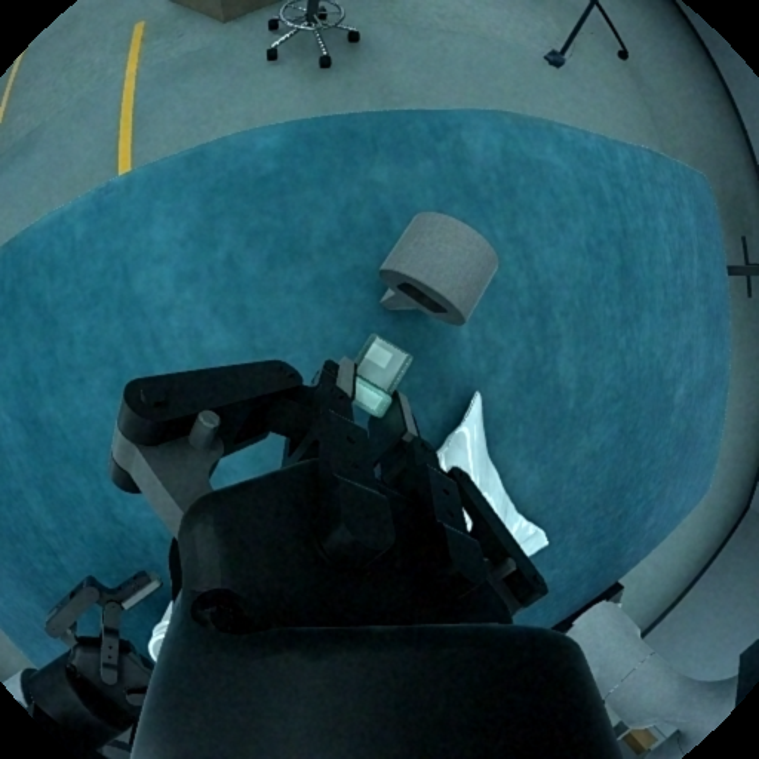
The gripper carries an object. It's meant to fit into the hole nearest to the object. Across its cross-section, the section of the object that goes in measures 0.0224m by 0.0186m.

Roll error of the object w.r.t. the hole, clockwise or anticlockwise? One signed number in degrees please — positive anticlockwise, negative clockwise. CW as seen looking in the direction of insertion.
+15
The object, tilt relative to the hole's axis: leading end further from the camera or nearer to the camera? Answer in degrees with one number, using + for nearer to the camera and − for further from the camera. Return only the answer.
-4
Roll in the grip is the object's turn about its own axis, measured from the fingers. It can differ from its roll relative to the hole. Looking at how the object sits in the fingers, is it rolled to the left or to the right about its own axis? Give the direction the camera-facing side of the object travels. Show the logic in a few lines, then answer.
Across its leading end, its midline runs from (372, 334) to (412, 358)
Square in the fingers, that would run from (372, 333) to (410, 358)
So it's rolled about 16° to the left
Final answer: Left
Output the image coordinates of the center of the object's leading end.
(392, 346)
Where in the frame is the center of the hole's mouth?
(421, 298)
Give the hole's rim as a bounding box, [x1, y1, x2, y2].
[394, 281, 450, 313]
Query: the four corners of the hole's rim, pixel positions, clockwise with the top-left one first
(394, 286), (406, 281), (450, 312), (433, 313)
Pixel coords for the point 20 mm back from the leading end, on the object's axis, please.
(370, 382)
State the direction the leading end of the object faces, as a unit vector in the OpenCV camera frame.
[0.51, -0.86, 0.05]
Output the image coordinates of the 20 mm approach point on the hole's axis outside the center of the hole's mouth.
(400, 332)
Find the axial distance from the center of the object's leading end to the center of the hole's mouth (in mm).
28.1
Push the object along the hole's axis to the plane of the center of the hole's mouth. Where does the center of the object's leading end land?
(422, 297)
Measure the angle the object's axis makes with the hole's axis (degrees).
4
